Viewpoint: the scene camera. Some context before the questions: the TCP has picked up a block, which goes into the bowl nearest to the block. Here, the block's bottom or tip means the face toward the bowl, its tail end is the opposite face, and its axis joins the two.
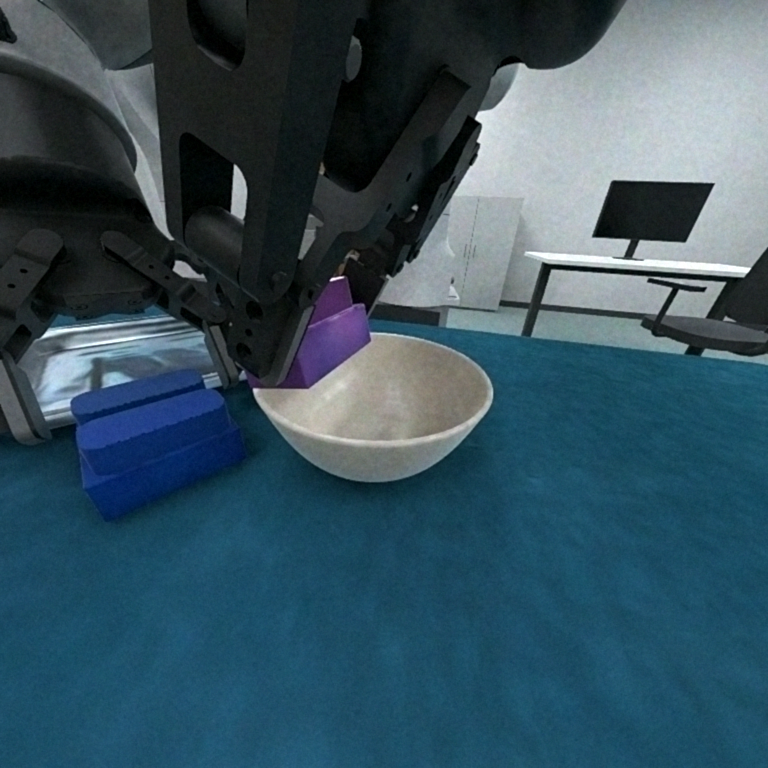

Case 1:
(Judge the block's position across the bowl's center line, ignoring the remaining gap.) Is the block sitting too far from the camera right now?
No
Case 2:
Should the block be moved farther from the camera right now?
Yes
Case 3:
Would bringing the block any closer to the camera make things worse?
Yes
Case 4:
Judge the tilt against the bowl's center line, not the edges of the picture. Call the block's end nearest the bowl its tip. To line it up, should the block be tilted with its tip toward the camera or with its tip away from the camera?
Tilt it 7° with its tip away from the camera.
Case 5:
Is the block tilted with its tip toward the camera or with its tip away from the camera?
It's tilted 7° with its tip toward the camera.
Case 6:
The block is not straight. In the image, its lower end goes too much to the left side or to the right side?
right
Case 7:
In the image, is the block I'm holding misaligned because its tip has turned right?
Yes
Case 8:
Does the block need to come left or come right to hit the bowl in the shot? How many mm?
Right, 28.1 mm
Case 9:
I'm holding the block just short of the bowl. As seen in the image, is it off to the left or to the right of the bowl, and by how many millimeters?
To the left, 28.1 mm
